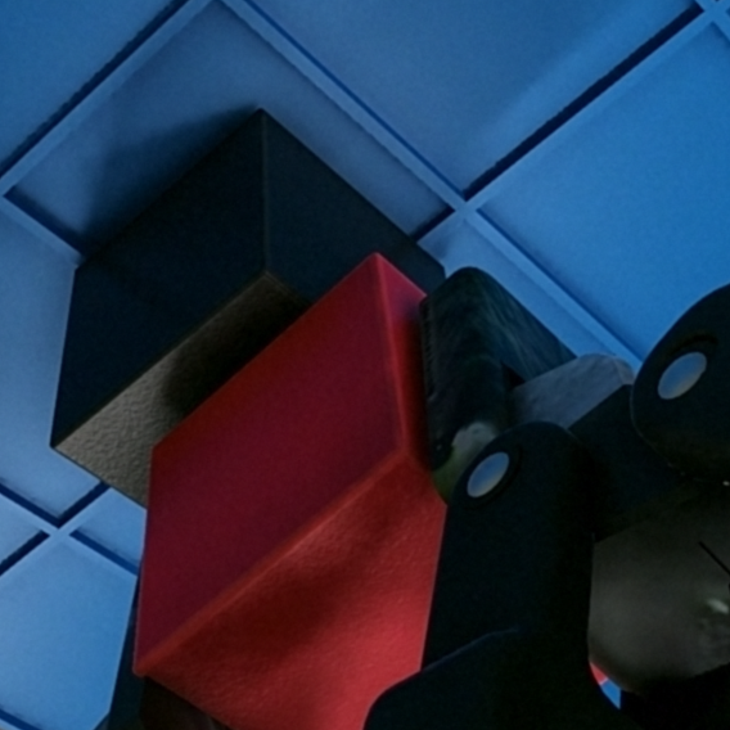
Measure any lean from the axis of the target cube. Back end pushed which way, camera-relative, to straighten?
Away from the camera.
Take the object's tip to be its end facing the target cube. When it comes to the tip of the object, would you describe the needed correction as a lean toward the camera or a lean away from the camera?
Toward
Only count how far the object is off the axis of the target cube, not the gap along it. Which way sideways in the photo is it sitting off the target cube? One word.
right
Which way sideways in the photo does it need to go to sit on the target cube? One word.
left
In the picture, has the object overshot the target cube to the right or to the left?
It has overshot to the right.
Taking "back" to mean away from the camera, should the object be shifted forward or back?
back
